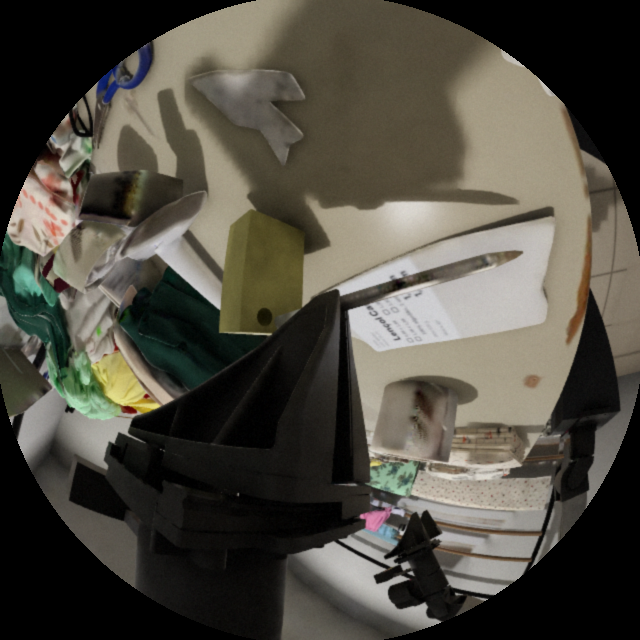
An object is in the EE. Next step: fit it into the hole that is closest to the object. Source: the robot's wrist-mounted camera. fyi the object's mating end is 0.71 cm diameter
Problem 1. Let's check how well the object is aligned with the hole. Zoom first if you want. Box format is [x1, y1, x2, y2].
[220, 270, 320, 370]
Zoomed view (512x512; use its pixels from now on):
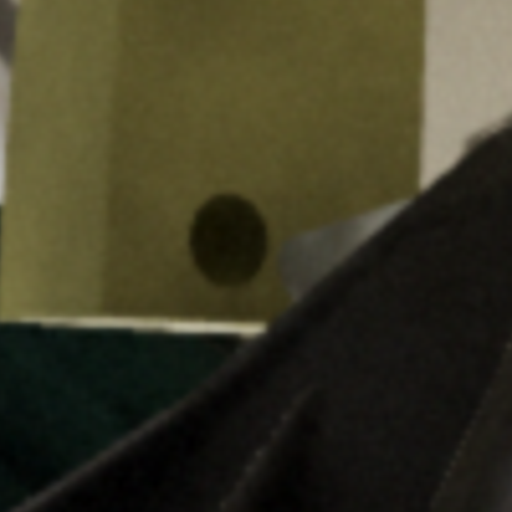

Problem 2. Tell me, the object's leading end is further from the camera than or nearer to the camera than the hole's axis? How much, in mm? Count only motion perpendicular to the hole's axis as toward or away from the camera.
Further, 1.6 mm

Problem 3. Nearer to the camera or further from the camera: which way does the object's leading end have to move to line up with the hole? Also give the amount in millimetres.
Nearer, 1.6 mm

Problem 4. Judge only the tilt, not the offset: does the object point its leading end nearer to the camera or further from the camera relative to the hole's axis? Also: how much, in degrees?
Hard to tell from this view: probably between 28.0° nearer and 3.0° further. A closer look or another angle would help.

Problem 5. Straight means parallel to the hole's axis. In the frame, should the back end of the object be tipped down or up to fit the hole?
down

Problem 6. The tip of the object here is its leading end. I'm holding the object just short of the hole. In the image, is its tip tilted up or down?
Down

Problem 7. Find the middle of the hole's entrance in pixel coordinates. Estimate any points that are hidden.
[229, 240]

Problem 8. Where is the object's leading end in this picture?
[299, 271]

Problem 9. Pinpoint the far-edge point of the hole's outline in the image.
[267, 237]

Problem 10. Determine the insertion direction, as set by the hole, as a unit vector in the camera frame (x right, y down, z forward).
[-0.74, 0.06, 0.66]

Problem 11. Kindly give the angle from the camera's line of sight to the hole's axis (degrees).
34.4°

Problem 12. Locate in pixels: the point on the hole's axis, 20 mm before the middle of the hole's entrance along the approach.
[347, 226]

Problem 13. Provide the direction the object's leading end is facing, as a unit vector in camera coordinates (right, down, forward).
[-0.88, 0.25, 0.40]

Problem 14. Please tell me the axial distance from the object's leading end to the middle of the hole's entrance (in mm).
9.8 mm

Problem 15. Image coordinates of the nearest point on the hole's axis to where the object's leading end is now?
[283, 234]

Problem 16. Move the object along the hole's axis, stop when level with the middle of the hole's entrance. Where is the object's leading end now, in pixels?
[245, 275]

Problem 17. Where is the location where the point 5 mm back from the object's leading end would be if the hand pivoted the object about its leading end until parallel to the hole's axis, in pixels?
[329, 268]
